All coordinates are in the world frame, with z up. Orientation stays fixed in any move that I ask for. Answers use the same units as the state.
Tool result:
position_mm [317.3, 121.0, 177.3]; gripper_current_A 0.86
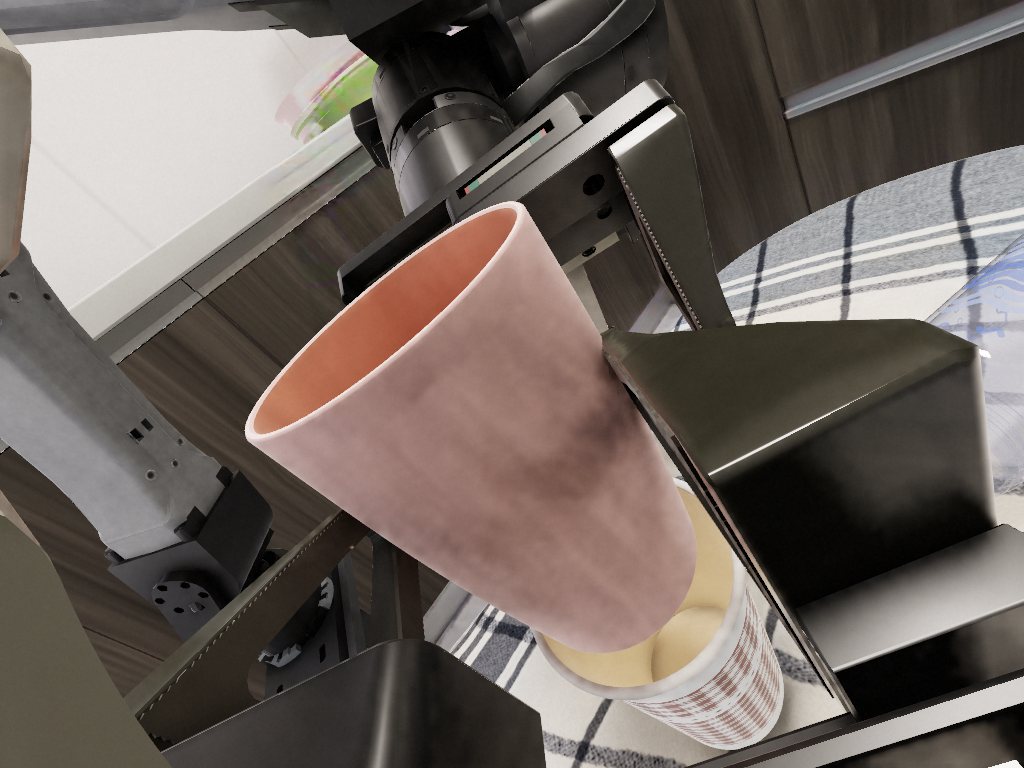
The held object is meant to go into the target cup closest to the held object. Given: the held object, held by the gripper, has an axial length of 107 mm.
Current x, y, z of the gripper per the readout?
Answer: [317.3, 121.0, 177.3]
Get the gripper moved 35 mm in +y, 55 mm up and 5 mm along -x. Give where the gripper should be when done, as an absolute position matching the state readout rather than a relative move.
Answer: [312.3, 156.0, 232.3]
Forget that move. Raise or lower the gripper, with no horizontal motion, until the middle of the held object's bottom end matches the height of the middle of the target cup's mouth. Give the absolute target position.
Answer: [317.3, 121.0, 173.5]
